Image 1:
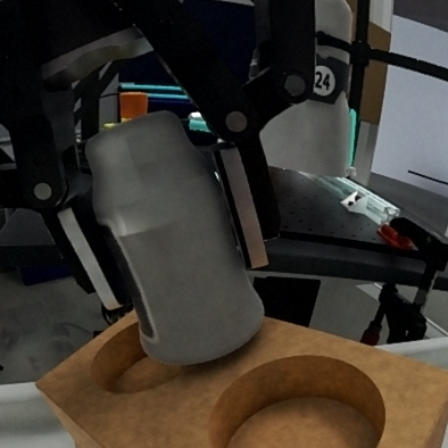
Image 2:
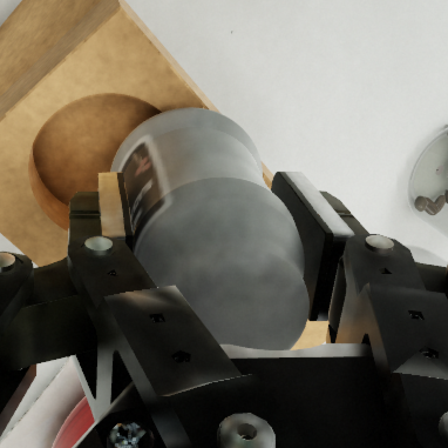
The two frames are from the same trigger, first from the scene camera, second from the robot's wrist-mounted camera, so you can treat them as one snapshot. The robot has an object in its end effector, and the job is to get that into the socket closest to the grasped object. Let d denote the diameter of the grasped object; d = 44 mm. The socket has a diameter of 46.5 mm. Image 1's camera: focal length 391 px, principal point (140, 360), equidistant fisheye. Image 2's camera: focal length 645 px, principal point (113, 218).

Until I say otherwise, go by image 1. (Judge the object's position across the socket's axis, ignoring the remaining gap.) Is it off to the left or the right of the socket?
right

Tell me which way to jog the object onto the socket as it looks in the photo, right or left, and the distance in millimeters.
Left, 21.2 millimeters

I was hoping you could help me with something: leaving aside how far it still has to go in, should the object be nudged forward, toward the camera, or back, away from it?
back

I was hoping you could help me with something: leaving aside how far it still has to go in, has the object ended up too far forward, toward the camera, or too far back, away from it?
forward

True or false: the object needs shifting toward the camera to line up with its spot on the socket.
False
